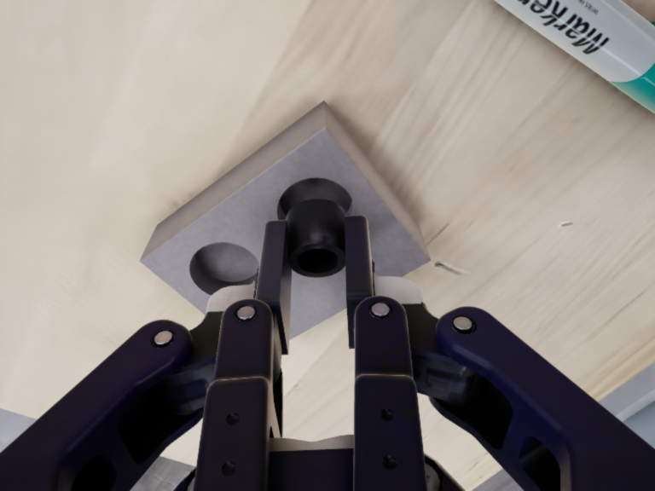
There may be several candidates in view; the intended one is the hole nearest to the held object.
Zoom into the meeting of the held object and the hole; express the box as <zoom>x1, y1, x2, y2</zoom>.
<zoom>260, 160, 390, 290</zoom>
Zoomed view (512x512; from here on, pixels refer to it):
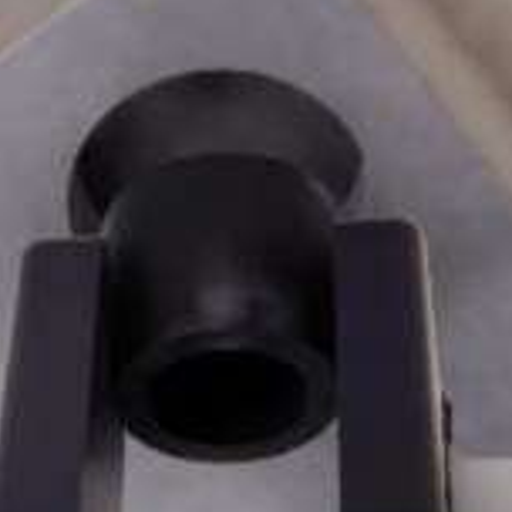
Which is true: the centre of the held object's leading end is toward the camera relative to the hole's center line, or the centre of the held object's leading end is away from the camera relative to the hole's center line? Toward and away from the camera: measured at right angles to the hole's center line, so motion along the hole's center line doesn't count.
away
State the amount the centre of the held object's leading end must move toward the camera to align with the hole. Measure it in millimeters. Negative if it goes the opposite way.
0.6
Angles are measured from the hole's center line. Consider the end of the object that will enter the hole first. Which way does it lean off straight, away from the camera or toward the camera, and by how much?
Toward the camera, 18°
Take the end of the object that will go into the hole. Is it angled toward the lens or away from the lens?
Toward the lens
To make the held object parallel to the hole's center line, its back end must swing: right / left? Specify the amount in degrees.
0°
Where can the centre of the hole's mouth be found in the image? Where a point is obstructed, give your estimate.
(219,205)
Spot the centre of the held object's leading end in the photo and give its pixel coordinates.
(223,234)
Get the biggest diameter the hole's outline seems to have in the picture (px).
305
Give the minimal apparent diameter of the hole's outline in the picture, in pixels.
260
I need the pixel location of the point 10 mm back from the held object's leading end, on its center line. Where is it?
(225,328)
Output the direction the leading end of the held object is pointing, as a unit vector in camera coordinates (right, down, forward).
[-0.03, -0.79, 0.61]
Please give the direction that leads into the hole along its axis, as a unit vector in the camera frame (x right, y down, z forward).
[-0.02, -0.57, 0.82]
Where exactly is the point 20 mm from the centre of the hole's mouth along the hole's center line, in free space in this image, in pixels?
(220,339)
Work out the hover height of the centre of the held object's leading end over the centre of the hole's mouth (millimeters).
3.6
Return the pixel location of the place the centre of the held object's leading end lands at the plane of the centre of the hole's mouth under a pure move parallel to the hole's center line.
(223,212)
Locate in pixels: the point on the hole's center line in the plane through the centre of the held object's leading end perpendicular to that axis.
(219,228)
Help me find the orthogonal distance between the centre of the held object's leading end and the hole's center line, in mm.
0.7
